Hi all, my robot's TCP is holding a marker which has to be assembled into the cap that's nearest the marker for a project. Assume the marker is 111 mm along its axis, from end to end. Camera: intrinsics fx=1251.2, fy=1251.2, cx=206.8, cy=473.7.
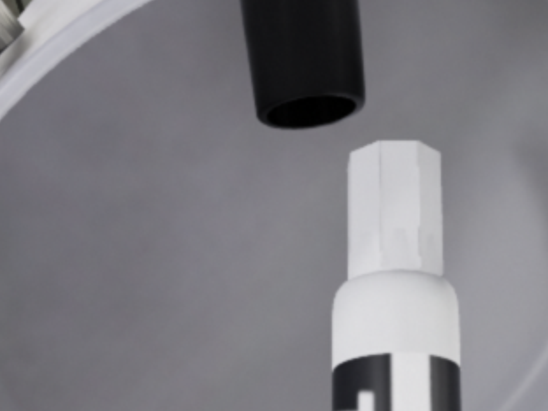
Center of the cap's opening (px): (311, 111)
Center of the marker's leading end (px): (393, 160)
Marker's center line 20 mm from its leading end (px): (395, 297)
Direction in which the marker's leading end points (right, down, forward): [0.02, -0.98, 0.21]
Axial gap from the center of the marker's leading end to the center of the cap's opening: 11.3 mm
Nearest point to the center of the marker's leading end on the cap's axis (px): (319, 187)
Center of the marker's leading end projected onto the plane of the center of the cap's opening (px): (384, 81)

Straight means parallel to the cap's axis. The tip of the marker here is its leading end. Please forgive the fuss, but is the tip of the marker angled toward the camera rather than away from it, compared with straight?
No

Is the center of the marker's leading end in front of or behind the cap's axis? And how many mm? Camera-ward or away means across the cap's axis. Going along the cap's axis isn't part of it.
In front, 8.0 mm

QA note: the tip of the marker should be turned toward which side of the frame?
Left
